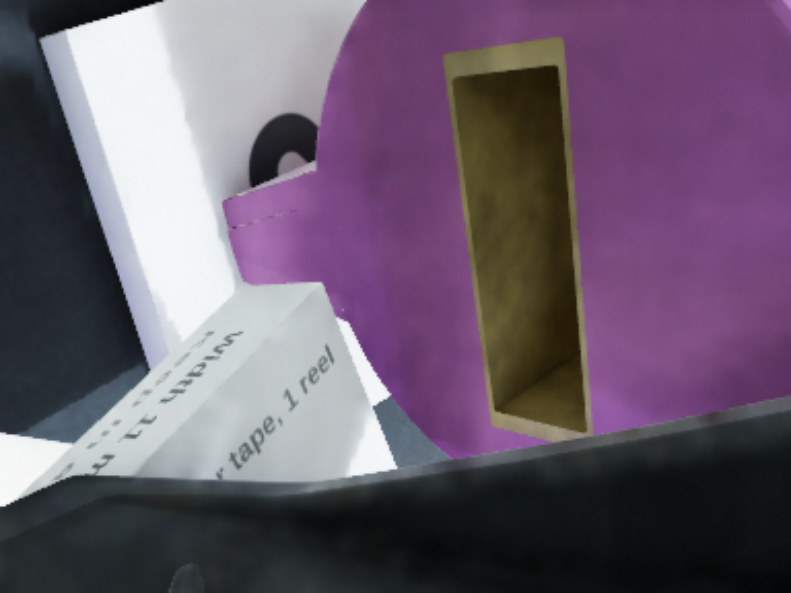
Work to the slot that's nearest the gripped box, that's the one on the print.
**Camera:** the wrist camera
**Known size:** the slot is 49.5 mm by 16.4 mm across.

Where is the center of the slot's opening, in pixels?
(522, 264)
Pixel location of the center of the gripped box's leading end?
(339, 417)
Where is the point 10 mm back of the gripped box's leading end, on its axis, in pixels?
(305, 458)
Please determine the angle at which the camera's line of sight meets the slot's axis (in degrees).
42
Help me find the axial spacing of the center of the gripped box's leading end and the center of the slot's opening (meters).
0.020
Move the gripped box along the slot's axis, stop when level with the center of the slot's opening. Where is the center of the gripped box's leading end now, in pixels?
(427, 363)
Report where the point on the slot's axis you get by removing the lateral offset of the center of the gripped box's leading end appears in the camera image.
(422, 323)
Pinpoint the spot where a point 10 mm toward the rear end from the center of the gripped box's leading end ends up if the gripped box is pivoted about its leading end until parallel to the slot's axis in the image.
(291, 446)
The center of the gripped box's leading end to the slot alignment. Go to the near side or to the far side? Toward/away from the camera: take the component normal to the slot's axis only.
Near side
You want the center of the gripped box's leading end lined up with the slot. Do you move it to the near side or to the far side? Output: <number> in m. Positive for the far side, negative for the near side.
-0.027
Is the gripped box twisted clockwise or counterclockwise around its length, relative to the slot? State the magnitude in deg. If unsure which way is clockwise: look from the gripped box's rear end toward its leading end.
2° counterclockwise
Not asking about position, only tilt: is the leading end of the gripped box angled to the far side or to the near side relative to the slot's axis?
Far side
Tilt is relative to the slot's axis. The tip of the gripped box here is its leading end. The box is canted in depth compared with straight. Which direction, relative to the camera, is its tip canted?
Away from the camera
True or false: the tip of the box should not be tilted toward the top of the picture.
True
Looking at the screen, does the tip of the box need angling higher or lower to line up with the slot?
Lower
